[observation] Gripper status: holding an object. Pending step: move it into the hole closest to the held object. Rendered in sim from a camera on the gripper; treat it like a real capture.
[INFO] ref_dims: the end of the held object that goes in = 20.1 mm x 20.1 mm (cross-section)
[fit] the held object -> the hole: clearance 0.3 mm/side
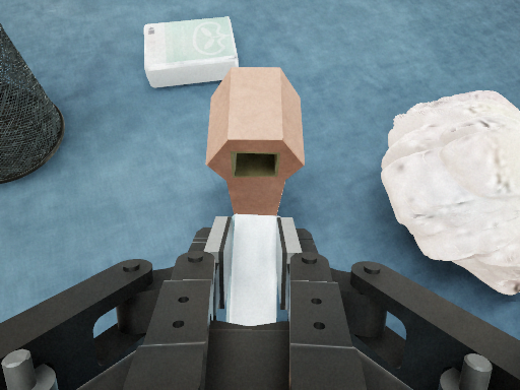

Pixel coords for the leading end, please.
(254, 217)
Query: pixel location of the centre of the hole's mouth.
(255, 165)
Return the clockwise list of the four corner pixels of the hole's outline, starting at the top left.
(232, 153), (277, 153), (275, 176), (235, 176)
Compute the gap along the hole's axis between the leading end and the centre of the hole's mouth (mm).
27.9 mm
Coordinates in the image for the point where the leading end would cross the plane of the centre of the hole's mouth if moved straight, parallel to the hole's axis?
(254, 165)
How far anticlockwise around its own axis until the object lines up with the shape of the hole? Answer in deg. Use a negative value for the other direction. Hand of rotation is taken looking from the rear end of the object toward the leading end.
11
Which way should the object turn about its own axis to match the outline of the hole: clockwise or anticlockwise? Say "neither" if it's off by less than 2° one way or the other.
Anticlockwise
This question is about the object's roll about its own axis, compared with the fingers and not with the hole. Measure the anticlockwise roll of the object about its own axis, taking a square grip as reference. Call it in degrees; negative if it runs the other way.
-11
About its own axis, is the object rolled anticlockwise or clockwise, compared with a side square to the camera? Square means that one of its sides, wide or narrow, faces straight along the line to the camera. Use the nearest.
Clockwise
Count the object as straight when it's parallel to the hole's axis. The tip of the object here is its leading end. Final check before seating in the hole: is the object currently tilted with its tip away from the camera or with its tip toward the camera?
It is tilted with its tip 11° toward the camera.
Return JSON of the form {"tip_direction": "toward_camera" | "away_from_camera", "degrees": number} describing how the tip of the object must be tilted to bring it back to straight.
{"tip_direction": "away_from_camera", "degrees": 11}
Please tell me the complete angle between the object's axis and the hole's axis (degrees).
11°
